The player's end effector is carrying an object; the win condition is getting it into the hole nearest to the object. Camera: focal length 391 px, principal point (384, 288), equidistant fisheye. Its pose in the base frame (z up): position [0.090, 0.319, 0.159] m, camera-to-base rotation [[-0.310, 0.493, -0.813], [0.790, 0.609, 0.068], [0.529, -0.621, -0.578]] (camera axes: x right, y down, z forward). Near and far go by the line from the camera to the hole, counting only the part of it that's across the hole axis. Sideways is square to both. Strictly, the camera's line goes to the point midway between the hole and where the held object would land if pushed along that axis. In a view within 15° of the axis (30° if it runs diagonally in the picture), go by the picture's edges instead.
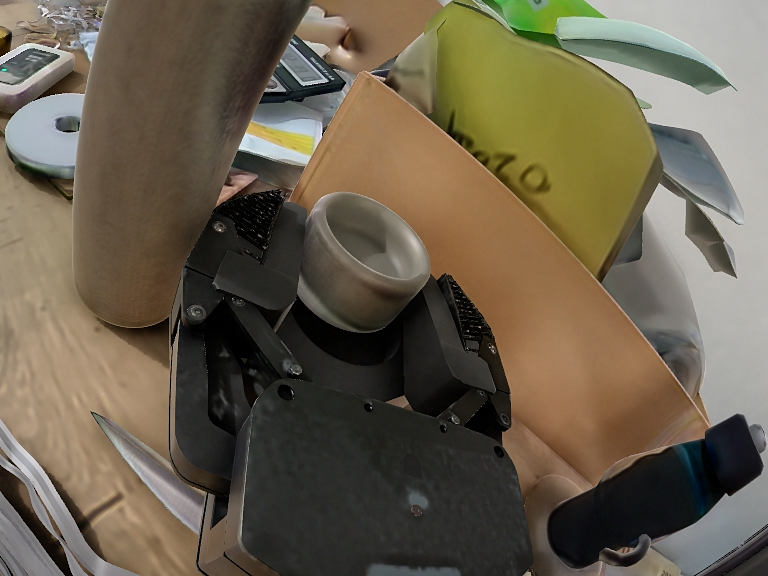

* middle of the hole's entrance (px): (347, 308)
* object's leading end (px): (341, 285)
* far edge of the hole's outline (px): (369, 278)
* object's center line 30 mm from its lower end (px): (371, 244)
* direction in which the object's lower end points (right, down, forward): [-0.52, 0.63, 0.57]
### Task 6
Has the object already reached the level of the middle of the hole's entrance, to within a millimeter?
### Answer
yes
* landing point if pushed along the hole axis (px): (340, 286)
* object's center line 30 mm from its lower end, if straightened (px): (371, 244)
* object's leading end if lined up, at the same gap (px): (348, 307)
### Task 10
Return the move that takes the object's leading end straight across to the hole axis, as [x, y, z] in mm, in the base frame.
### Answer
[10.6, 9.6, 0.0]
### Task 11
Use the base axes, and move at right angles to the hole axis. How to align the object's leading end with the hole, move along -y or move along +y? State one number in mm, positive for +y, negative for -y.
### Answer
+9.6
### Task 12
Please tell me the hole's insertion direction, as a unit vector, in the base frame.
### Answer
[0.00, 0.00, -1.00]
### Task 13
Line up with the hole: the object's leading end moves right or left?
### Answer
right
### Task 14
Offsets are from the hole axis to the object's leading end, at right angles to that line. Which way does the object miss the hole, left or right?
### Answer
left
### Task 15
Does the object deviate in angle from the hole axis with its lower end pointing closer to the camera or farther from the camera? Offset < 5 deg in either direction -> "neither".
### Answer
neither
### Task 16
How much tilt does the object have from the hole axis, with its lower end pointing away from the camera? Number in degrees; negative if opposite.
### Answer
0
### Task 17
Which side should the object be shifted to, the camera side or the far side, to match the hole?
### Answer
The camera side, 10.5 mm.
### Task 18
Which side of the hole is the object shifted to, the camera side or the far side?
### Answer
The far side, 10.5 mm.
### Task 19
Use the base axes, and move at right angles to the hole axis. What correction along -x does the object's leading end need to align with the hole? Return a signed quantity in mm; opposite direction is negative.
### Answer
-10.6
